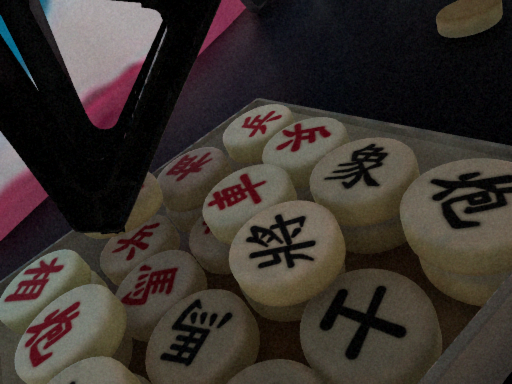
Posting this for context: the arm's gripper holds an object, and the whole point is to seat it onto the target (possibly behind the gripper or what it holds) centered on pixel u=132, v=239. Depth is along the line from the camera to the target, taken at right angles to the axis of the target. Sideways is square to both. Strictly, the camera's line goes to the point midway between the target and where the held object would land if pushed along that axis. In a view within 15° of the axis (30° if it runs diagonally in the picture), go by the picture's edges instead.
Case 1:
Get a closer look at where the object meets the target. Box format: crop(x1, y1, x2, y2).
crop(60, 150, 220, 310)
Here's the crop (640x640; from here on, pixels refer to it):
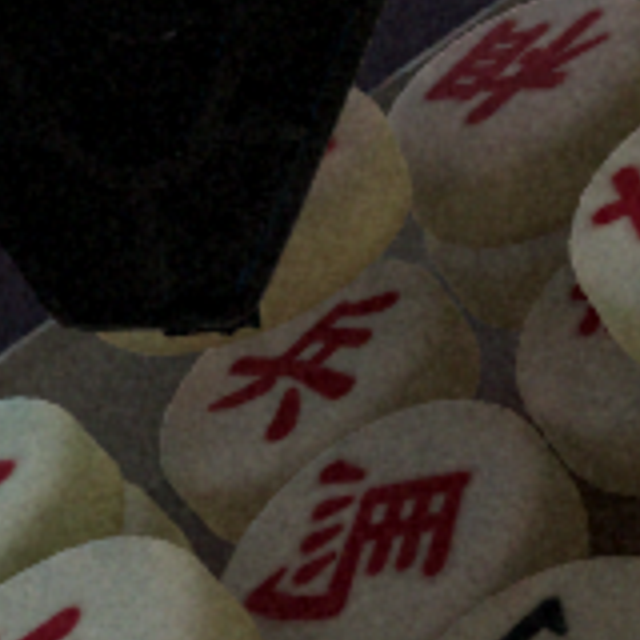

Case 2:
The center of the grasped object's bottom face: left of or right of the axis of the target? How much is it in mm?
right, 3.0 mm

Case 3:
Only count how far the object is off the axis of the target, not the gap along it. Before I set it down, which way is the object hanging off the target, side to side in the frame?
Right

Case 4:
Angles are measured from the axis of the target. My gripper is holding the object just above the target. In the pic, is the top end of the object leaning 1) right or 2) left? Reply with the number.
1

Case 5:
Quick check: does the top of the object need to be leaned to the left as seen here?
Yes.
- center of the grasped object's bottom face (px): [260, 256]
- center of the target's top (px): [291, 359]
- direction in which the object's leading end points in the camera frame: [0.26, 0.83, 0.50]
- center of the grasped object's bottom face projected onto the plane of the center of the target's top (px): [327, 342]
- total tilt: 9°
